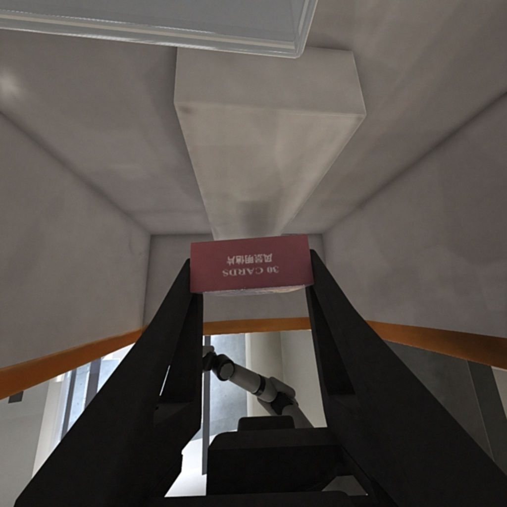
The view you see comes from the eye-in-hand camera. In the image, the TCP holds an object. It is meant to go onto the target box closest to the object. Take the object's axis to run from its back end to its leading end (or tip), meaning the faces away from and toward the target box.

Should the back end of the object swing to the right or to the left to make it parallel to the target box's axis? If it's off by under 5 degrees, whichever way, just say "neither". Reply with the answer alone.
neither

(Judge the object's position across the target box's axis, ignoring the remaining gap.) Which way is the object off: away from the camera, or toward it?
away

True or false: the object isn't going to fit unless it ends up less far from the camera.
True

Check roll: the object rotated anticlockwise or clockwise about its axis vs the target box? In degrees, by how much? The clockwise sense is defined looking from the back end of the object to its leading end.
Anticlockwise, 8 degrees

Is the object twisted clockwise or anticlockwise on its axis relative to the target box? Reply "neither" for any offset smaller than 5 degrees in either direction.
Anticlockwise

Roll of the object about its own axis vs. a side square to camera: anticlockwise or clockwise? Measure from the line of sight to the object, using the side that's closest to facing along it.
Anticlockwise

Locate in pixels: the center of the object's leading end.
(252, 256)

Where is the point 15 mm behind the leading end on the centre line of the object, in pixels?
(253, 279)

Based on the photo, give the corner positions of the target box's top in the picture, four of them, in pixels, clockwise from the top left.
(170, 100), (371, 114), (272, 248), (216, 249)

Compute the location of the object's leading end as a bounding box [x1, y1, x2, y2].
[189, 232, 307, 269]

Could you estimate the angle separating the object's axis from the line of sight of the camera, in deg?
77 degrees

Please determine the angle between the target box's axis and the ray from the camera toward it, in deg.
66 degrees

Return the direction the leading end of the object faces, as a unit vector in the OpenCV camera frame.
[-0.06, -0.97, 0.24]

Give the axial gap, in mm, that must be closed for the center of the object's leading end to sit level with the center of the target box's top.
22.8 mm

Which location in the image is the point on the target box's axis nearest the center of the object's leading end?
(253, 253)

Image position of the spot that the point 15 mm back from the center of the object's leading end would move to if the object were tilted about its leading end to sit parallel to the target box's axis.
(253, 279)

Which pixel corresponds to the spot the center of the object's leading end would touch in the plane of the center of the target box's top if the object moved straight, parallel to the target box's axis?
(251, 224)
